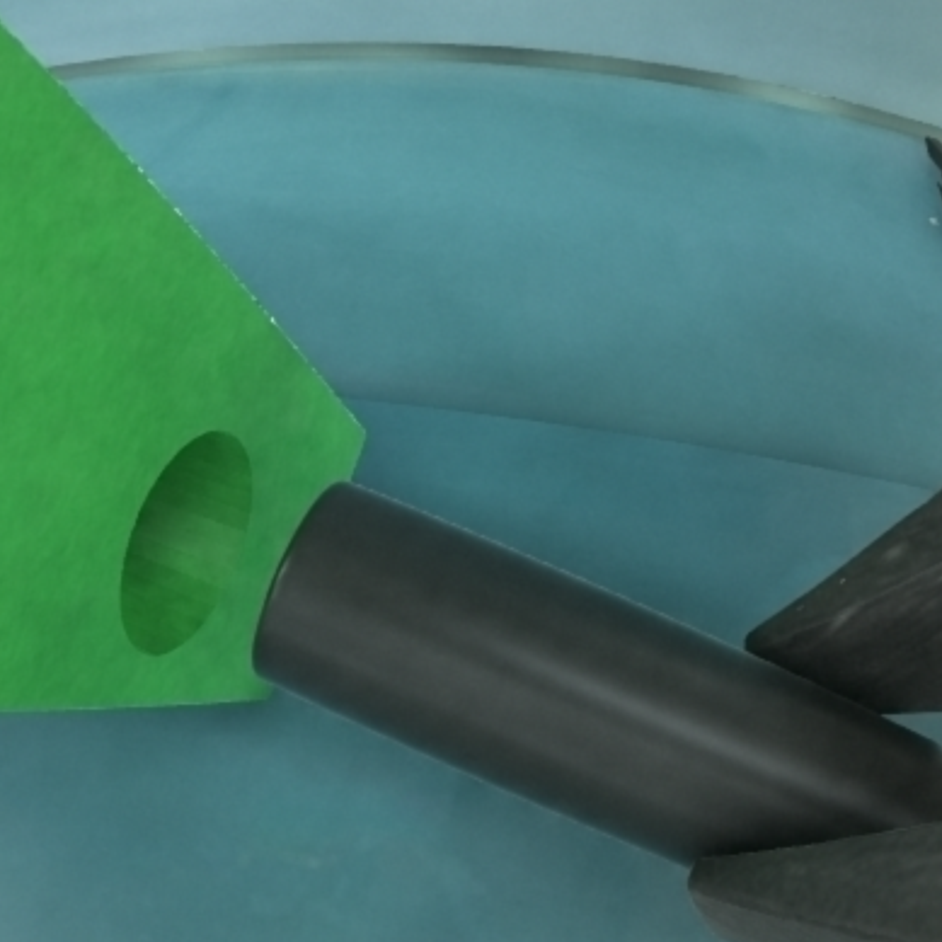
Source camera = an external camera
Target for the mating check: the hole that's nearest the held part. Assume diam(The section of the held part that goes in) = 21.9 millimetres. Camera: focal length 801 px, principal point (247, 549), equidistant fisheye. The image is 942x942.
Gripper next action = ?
Swing the held part's back end 3.3° toward the top of the picture and 6.9° nearer to the camera, pivoting on its leading end. Shift the held part 7 mm further from the camera. Then slide it straight in.

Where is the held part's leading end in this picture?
(298, 577)

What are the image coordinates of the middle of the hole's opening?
(192, 545)

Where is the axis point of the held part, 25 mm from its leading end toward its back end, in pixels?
(526, 677)

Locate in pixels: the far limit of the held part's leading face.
(318, 584)

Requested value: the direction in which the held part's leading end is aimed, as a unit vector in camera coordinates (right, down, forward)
[-0.88, -0.38, 0.28]

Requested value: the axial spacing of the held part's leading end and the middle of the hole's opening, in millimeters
16

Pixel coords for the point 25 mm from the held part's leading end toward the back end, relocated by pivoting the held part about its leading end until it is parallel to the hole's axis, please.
(533, 664)

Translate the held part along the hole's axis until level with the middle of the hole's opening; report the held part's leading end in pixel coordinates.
(169, 529)
